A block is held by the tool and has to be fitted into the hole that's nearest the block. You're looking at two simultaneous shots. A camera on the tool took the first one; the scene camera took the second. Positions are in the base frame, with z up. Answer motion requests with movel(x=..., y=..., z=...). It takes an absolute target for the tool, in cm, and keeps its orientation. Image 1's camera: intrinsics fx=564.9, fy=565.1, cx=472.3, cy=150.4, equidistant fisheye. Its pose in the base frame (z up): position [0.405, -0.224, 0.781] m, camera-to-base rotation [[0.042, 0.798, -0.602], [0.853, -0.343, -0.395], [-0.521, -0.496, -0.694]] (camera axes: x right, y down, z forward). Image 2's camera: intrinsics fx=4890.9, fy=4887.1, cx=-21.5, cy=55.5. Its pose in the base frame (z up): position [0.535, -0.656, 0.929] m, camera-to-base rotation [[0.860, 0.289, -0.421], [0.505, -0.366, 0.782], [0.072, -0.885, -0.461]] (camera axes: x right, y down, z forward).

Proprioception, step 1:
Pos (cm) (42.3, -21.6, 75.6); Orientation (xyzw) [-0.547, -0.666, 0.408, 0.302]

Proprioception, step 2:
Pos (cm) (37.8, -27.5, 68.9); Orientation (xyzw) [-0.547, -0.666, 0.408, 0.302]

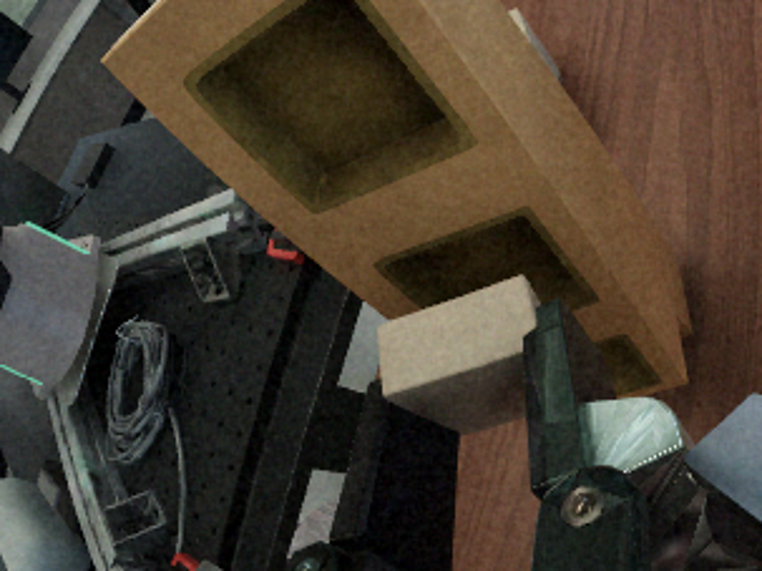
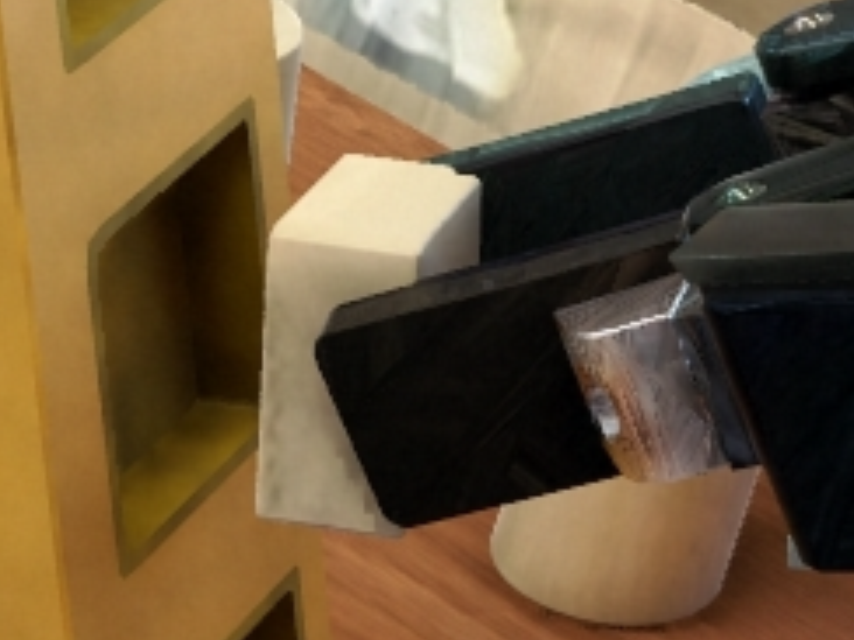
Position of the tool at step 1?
(42.3, -21.6, 75.6)
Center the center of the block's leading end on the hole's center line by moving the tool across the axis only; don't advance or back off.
movel(x=37.8, y=-27.3, z=68.7)
